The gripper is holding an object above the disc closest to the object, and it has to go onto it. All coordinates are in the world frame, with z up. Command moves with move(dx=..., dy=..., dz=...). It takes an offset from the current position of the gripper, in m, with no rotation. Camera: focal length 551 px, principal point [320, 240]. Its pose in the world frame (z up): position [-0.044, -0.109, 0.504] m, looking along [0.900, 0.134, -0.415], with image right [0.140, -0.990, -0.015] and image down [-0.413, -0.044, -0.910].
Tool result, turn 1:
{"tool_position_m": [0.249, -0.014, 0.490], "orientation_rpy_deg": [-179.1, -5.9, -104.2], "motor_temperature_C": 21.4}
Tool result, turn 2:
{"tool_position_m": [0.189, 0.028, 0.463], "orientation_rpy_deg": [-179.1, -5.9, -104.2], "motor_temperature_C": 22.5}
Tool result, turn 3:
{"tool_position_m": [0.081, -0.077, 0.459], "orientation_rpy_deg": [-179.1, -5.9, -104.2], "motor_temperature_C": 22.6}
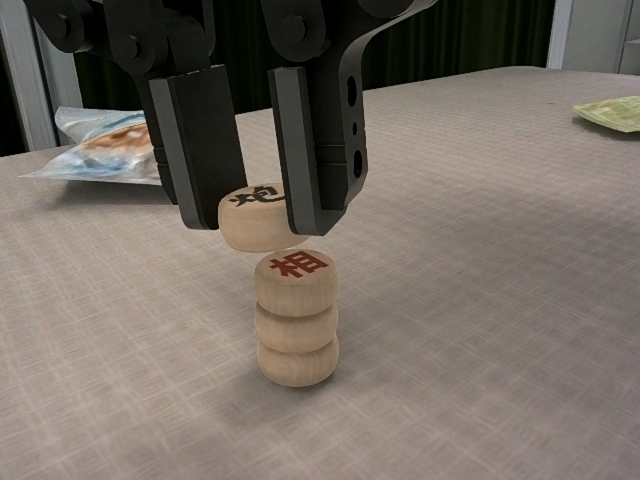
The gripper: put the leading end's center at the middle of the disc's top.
move(dx=0.013, dy=-0.004, dz=-0.014)
